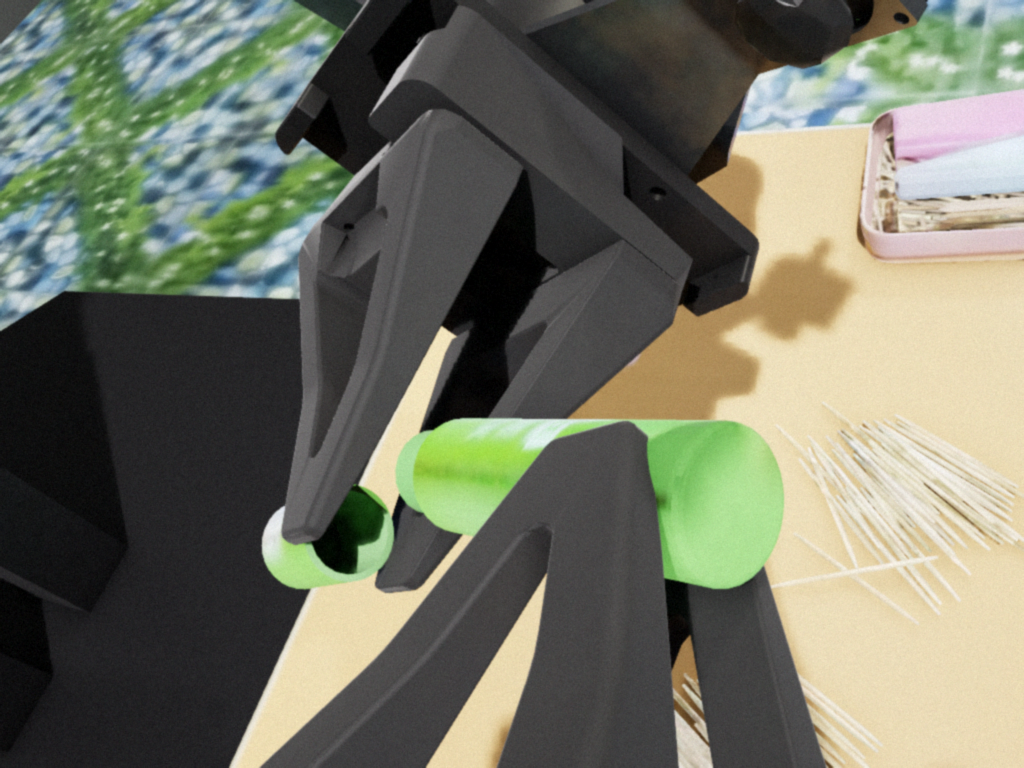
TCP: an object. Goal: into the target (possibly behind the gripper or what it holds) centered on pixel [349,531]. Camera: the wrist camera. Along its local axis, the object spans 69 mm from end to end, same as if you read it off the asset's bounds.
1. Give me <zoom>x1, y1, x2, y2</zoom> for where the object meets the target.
<zoom>260, 370, 570, 680</zoom>
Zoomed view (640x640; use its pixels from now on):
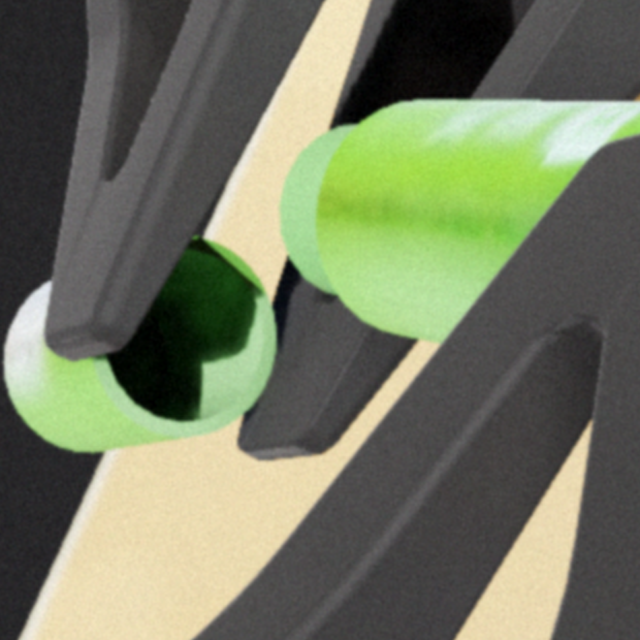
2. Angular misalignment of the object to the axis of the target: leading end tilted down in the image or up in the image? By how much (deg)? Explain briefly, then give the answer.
Leading end at [356, 210]
20 mm back along its center line: [485, 224]
If it were straight, that would be at [483, 166]
The difference has a component of 55.5 px down in the image
At about 13.15 px/mm, that's 55.5 / 13.15 = 4.2 mm
Its rear end leans asin(4.2 / 20) = 12° that way, so its leading end points up in the image
So: 12° up
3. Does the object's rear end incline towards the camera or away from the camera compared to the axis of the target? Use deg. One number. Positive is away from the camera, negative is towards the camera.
-3
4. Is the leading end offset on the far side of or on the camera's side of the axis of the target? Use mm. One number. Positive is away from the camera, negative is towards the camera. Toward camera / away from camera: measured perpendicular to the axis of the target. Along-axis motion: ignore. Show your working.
Leading end at [356, 210], target at [185, 334]
Gap along the axis ≈ 25.6 mm
Pushed straight in, it lands at [227, 254]
Its miss has a component of 62.5 px away from the camera
Scale that way ≈ 9.68 px/mm
Offset = 62.5 / 9.68 = 6.5 mm
So: 6.5
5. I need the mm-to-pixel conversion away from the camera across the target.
9.9
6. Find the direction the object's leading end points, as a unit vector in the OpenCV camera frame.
[-0.57, 0.03, 0.82]
